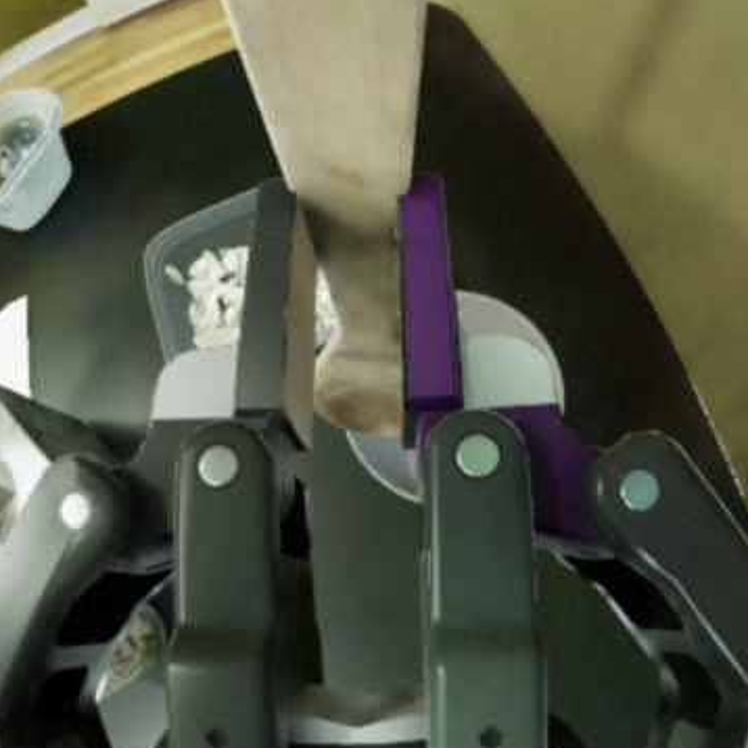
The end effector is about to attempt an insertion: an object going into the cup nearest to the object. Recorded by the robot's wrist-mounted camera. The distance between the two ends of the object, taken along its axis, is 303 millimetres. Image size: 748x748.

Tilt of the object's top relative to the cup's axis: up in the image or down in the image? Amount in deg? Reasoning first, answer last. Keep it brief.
Bottom at (378, 428)
50 mm back along its center line: (374, 400)
If it were straight, that would be at (363, 398)
The difference has a component of 1.9 px down in the image
At about 2.88 px/mm, that's 1.9 / 2.88 = 0.7 mm
Its top leans asin(0.7 / 50) = 1° that way, so its bottom points up in the image
Answer: 1° down

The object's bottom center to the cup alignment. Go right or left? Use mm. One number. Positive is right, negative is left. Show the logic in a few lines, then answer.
Bottom at (378, 428), cup at (453, 393)
Gap along the axis ≈ 2.9 mm
Pushed straight in, it lands at (379, 429)
Its miss has a component of 74.4 px left
Scale that way ≈ 2.33 px/mm
Offset = 74.4 / 2.33 = 31.9 mm
Answer: 31.9

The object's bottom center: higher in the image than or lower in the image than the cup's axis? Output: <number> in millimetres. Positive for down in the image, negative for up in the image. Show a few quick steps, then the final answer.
Bottom at (378, 428), cup at (453, 393)
Gap along the axis ≈ 2.9 mm
Pushed straight in, it lands at (379, 429)
Its miss has a component of 35.1 px down in the image
Scale that way ≈ 2.26 px/mm
Offset = 35.1 / 2.26 = 15.5 mm
Answer: 15.5

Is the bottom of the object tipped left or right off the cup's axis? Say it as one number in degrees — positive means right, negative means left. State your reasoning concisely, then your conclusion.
Bottom at (378, 428)
50 mm back along its center line: (374, 400)
If it were straight, that would be at (363, 398)
The difference has a component of 10.6 px right
At about 2.96 px/mm, that's 10.6 / 2.96 = 3.6 mm
Its top leans asin(3.6 / 50) = 4° that way, so its bottom points left
Answer: -4
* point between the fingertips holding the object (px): (353, 214)
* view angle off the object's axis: 11°
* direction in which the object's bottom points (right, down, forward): [0.00, 0.31, 0.95]
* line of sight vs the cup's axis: 15°
